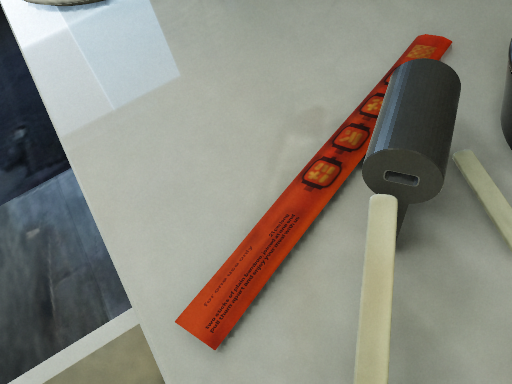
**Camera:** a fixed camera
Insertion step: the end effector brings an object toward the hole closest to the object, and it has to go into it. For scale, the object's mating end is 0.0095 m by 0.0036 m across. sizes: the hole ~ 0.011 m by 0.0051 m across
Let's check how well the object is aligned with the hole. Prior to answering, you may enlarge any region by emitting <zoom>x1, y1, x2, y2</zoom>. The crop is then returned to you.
<zoom>340, 130, 490, 280</zoom>
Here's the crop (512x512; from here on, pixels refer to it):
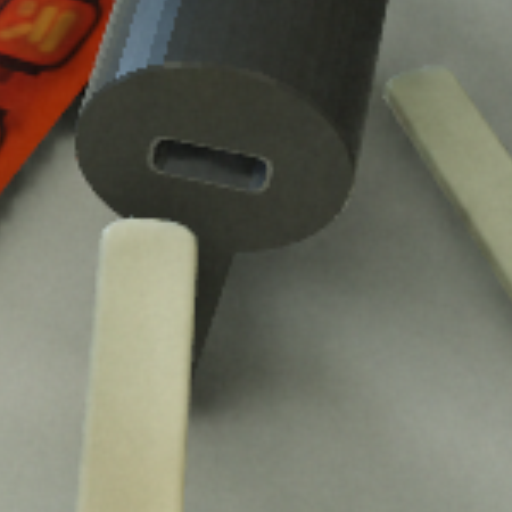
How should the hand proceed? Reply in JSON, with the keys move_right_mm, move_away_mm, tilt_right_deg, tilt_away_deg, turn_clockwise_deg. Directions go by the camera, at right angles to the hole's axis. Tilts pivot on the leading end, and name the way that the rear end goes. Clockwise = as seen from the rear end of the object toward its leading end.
{"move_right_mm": 4.1, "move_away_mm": -1.5, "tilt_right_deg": -9, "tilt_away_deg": -12, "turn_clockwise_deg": 1}
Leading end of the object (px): (149, 224)
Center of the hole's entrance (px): (209, 164)
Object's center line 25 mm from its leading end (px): (132, 464)
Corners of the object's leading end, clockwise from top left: (104, 212), (197, 220), (194, 235), (102, 228)
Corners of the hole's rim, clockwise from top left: (156, 136), (269, 159), (261, 192), (151, 169)
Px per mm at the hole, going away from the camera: 6.6
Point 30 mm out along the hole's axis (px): (148, 408)
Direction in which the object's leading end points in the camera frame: [0.18, -0.89, 0.42]
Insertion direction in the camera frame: [0.35, -0.75, 0.56]
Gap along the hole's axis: 8 mm
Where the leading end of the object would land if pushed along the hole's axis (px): (165, 165)
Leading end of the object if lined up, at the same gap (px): (194, 224)
